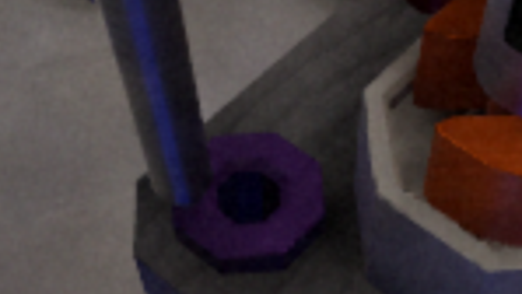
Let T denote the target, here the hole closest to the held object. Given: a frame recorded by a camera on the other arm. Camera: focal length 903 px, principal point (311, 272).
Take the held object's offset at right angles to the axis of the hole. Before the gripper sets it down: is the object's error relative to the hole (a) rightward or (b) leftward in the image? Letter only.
b
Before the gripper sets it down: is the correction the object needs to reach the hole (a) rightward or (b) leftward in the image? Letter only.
a
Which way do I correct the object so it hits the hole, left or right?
right
